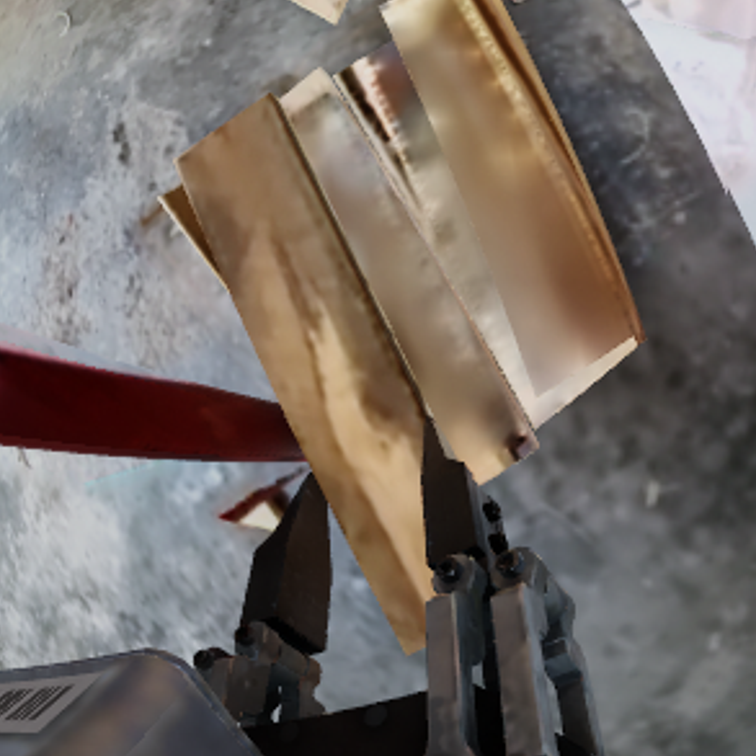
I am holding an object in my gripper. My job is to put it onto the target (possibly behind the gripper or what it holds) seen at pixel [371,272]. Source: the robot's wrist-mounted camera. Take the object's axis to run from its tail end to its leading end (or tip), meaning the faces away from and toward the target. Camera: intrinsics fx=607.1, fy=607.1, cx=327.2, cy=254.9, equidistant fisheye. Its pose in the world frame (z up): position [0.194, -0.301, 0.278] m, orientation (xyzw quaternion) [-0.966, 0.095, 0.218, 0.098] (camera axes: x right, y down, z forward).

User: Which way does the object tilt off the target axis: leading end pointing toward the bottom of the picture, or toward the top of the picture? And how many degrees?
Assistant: up, 1.4°

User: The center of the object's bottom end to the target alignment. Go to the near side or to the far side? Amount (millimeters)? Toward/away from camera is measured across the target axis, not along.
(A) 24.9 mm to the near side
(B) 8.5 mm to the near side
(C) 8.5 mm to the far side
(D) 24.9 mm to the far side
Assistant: D

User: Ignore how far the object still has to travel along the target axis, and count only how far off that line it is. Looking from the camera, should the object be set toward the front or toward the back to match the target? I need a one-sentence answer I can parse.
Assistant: It should be set toward the back.

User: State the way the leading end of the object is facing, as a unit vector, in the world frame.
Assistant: [-0.06, 0.04, -1.00]

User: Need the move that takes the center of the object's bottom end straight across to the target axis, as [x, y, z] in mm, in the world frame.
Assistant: [-11.5, 42.2, 0.0]

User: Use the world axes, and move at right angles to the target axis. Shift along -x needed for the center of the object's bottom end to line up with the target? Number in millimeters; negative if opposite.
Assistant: 11.5

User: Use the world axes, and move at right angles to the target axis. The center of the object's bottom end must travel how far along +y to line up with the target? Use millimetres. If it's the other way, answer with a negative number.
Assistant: 42.2

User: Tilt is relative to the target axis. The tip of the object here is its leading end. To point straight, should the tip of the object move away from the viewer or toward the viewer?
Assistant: toward
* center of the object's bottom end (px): (343, 366)
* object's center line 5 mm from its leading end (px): (337, 367)
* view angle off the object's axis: 21.3°
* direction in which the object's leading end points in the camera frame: [0.38, 0.12, 0.92]

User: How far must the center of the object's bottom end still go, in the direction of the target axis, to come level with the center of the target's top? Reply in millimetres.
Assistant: Hard to tell at this size: probably 60 to 87 mm. A closer look would help.
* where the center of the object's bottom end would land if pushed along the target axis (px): (411, 363)
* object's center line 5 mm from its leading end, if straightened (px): (336, 367)
